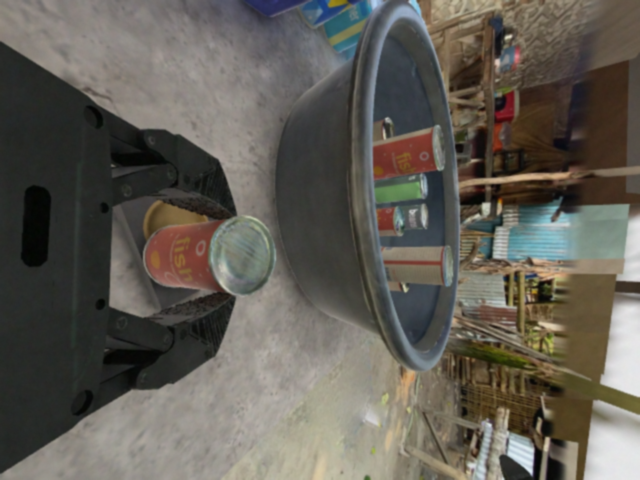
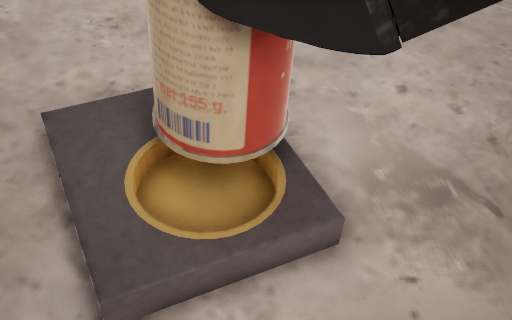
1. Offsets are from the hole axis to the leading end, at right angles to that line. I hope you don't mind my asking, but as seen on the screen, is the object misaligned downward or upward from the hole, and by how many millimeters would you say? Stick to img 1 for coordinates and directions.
Downward, 22.8 mm
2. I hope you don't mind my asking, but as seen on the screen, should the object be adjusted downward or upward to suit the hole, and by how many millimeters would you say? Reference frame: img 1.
Upward, 22.8 mm
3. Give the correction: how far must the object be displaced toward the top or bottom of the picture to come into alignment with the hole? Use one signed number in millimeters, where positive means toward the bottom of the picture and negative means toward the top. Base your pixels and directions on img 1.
-22.8 mm
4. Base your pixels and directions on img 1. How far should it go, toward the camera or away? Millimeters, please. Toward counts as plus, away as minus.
-7.8 mm
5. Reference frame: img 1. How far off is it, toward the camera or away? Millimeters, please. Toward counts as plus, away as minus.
+7.8 mm
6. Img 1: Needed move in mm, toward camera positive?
-7.8 mm
